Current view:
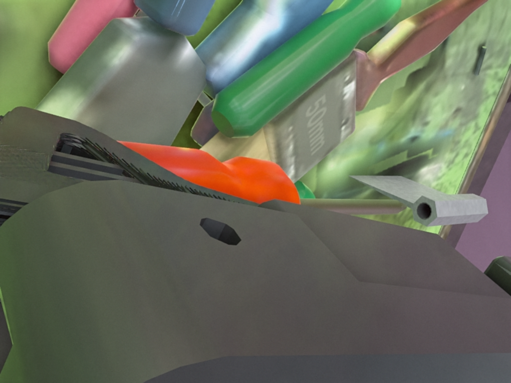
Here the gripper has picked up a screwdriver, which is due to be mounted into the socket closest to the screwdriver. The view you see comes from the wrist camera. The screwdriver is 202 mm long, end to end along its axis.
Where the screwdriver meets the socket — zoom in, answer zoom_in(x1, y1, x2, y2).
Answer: zoom_in(370, 160, 470, 260)
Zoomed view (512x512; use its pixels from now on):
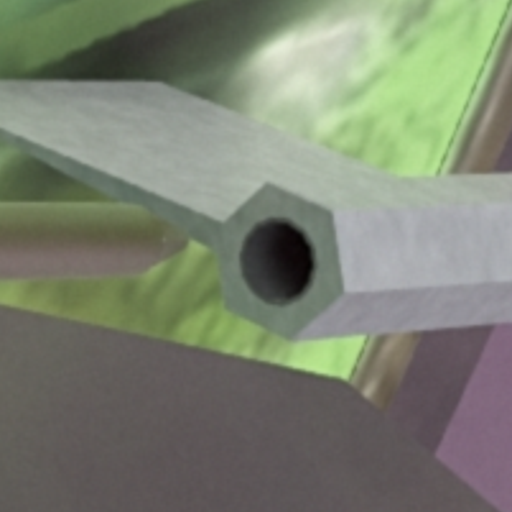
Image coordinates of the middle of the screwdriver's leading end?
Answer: (179, 239)
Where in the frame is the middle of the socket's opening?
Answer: (278, 261)
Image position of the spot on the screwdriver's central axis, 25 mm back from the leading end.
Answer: (36, 241)
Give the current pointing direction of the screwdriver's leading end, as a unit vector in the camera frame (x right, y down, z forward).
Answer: [0.64, 0.01, 0.77]
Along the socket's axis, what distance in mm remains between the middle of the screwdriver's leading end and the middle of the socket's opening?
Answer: 11 mm
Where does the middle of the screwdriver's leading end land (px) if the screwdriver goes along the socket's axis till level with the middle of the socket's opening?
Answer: (252, 235)
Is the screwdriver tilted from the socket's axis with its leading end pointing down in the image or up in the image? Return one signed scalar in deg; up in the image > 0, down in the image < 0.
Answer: -1
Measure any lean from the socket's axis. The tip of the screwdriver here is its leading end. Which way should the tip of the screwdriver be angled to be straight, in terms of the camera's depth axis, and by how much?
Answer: Toward the camera, 9°
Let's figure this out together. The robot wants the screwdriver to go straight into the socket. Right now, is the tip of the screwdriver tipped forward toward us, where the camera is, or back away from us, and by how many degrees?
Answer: Back away from us, 9 degrees.
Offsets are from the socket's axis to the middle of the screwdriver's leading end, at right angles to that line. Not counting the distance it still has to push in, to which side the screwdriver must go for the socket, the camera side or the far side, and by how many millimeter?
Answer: To the camera side, 2 mm.
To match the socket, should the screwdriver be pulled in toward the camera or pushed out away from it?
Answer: Pulled in
